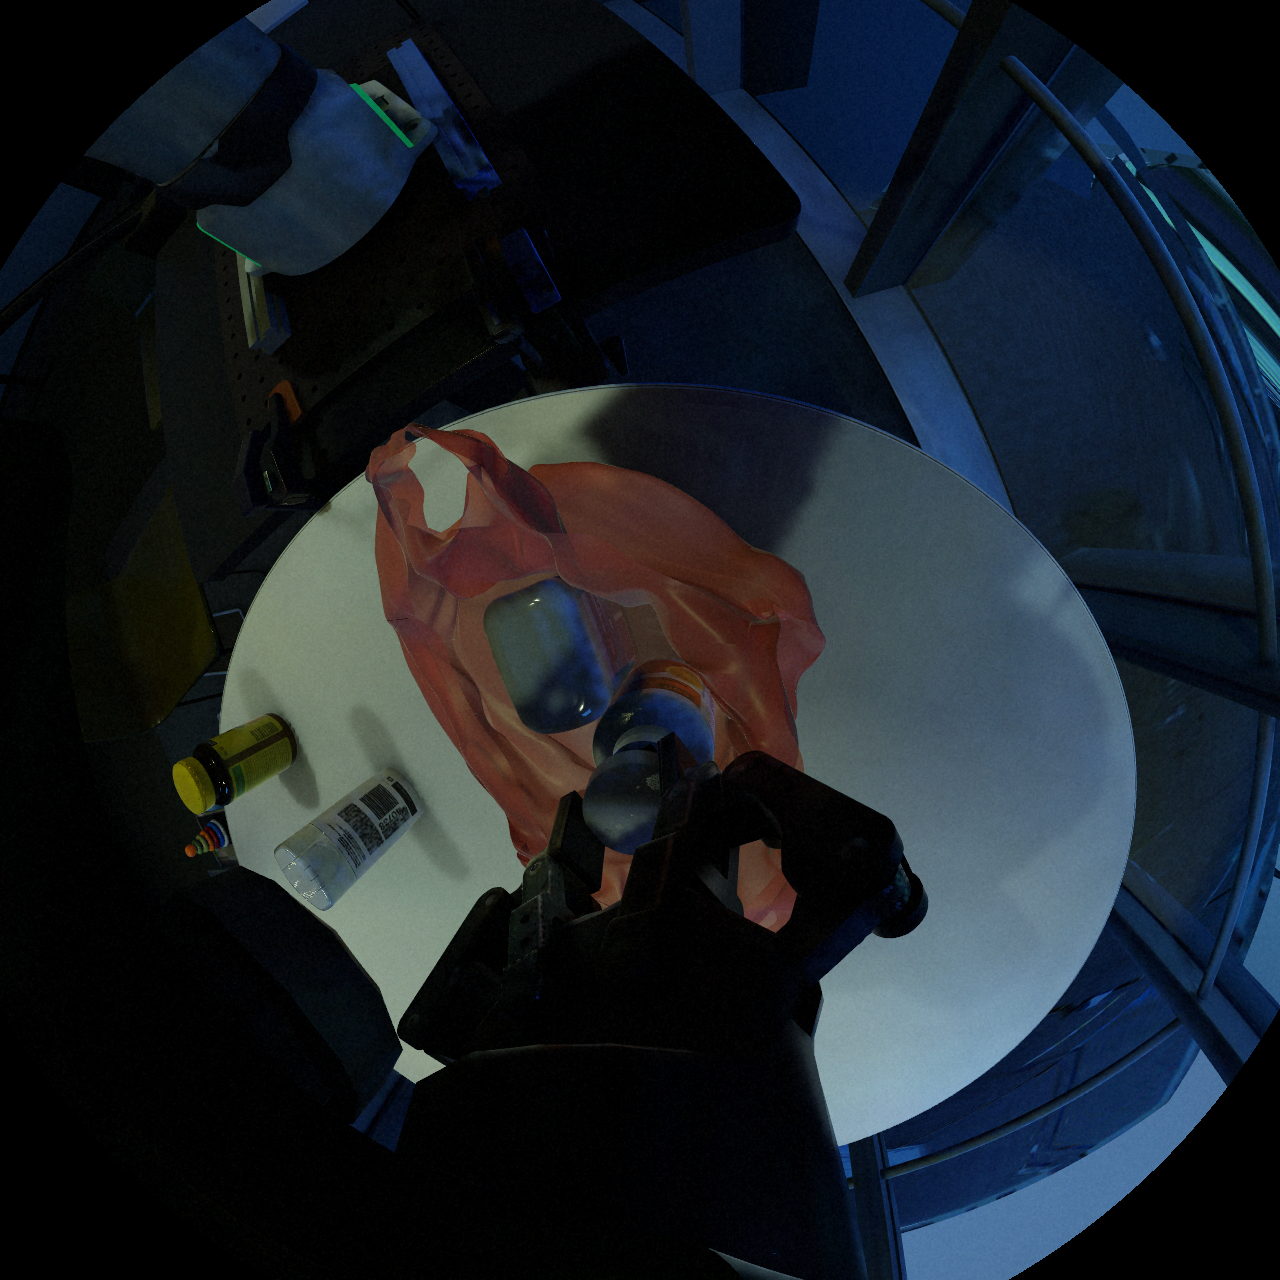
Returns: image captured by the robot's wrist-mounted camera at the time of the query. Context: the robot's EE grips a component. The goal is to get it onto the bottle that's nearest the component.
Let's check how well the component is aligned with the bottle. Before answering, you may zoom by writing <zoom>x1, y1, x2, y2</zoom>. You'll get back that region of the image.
<zoom>530, 680, 720, 870</zoom>
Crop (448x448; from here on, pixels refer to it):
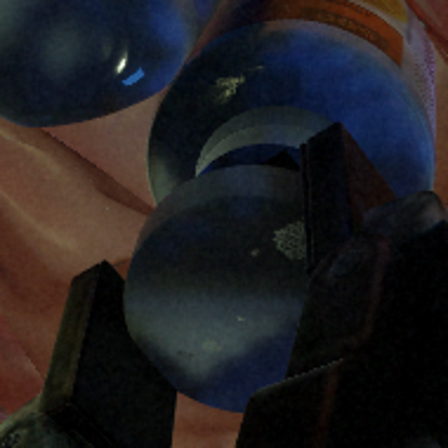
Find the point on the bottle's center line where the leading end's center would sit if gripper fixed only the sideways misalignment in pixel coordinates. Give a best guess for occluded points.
(256, 277)
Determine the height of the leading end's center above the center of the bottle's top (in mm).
18.4 mm
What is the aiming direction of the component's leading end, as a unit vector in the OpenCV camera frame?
[0.05, -0.21, 0.98]
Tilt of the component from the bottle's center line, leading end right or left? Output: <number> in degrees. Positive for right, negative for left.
-5
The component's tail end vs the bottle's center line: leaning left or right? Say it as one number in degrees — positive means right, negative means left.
+5
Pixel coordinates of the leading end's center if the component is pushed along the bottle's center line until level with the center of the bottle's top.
(271, 224)
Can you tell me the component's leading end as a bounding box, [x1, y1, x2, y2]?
[133, 165, 380, 376]
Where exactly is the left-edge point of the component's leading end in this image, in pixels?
(135, 245)
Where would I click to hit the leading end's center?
(255, 276)
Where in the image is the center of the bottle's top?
(272, 225)
